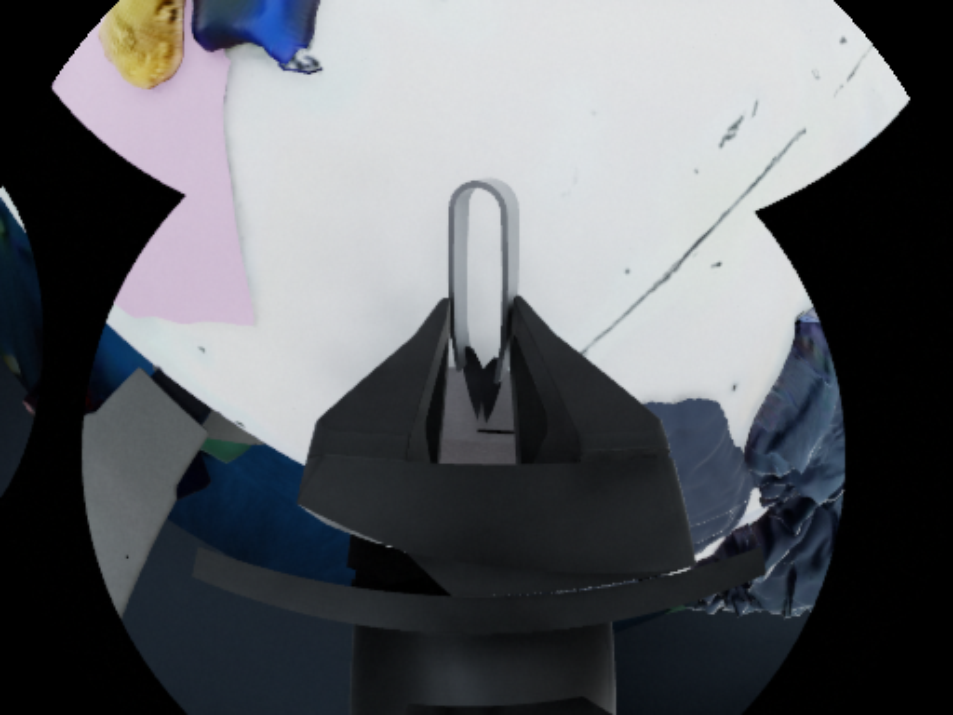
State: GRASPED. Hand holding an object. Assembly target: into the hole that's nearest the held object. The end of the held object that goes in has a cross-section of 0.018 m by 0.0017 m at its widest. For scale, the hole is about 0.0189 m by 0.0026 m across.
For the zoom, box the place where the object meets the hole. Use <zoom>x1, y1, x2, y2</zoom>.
<zoom>390, 280, 580, 470</zoom>
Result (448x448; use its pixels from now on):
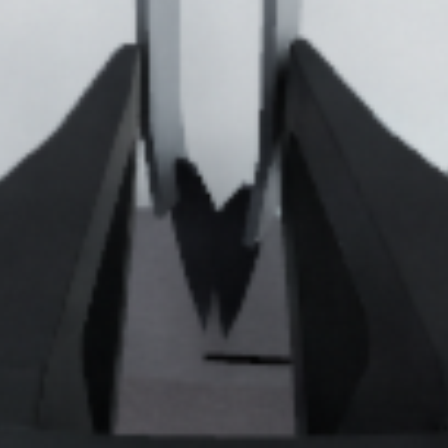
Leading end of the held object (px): (214, 338)
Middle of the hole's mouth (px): (249, 359)
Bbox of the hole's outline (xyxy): [203, 353, 296, 365]
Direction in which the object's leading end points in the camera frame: [0.00, 0.80, 0.59]
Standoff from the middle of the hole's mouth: 6.0 mm
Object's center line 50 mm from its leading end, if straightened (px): (220, 114)
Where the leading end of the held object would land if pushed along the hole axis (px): (213, 359)
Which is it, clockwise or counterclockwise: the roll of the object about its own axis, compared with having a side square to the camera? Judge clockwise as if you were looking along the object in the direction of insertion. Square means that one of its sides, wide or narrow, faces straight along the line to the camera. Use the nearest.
Clockwise
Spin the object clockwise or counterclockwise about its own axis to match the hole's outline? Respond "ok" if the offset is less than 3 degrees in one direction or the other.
Counterclockwise
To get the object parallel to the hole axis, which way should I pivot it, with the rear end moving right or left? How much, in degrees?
0 degrees
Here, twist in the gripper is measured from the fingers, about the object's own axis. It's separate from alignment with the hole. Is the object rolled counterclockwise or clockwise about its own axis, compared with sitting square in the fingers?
Clockwise
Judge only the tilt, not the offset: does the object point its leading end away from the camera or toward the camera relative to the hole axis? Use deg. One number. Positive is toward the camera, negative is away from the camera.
-3
